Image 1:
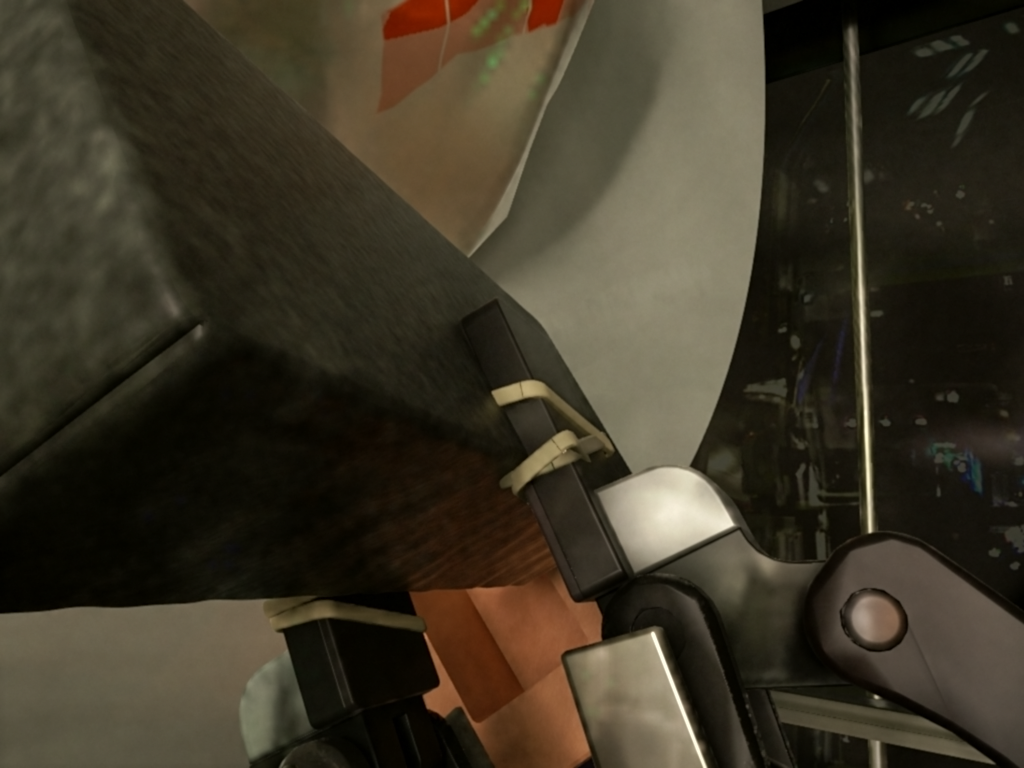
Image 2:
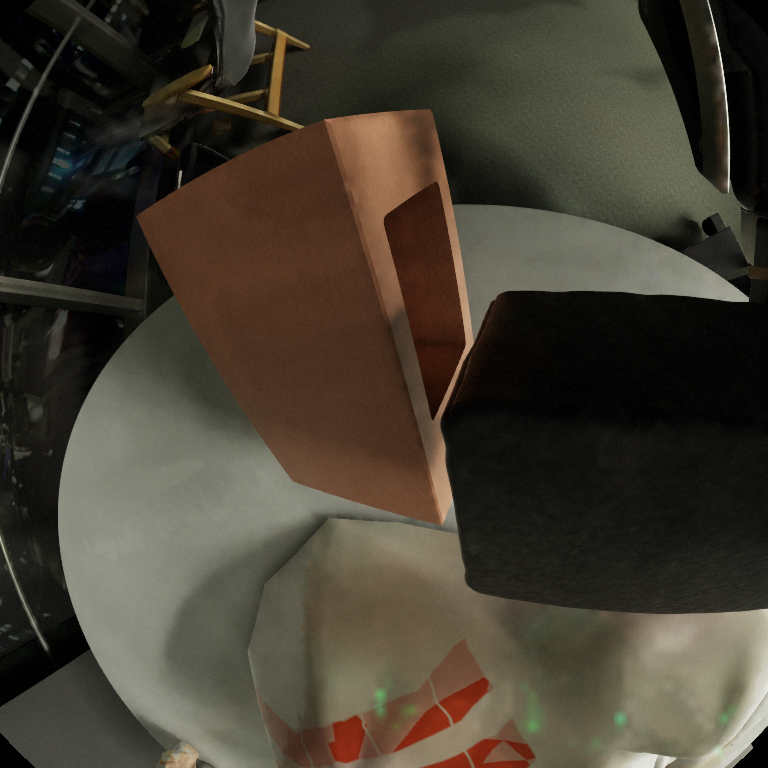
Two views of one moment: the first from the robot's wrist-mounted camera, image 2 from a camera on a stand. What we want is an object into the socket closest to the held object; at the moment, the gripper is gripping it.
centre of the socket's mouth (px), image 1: (476, 589)
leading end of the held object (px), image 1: (535, 450)
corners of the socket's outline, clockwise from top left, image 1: (376, 542), (476, 463), (591, 643), (475, 727)
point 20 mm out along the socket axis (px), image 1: (438, 586)
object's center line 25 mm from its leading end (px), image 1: (490, 431)
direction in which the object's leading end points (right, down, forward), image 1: [0.36, 0.22, 0.91]
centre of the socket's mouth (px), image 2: (437, 298)
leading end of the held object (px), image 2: (478, 455)
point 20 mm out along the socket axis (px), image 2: (523, 301)
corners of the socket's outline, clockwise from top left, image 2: (381, 217), (437, 179), (466, 345), (432, 423)
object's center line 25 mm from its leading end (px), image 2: (621, 469)
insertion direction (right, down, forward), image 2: [-0.88, -0.10, 0.47]
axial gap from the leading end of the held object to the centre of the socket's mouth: 16.6 mm
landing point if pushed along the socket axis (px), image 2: (393, 440)
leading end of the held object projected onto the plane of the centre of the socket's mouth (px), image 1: (558, 463)
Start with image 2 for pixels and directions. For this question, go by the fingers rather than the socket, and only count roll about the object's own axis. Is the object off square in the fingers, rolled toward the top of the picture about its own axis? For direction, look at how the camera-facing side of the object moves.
no
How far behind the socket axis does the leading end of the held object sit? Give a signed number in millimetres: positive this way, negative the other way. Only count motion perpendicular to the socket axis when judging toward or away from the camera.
-17.4
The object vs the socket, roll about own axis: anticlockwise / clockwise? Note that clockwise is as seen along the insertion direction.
clockwise
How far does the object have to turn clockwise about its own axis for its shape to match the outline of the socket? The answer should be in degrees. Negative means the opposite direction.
-6
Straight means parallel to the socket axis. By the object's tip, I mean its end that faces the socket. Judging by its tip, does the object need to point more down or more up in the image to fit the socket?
up
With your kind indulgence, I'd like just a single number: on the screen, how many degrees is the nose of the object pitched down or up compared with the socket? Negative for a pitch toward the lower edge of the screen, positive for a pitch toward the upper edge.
-3°
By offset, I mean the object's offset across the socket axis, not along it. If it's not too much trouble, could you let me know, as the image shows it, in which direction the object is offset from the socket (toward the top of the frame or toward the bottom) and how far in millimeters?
Toward the bottom of the frame, 30.4 mm
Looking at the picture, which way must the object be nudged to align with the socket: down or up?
Up
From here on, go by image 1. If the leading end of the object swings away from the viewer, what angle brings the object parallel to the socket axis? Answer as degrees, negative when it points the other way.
0
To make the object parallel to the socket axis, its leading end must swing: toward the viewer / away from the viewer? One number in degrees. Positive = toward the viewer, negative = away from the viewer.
0
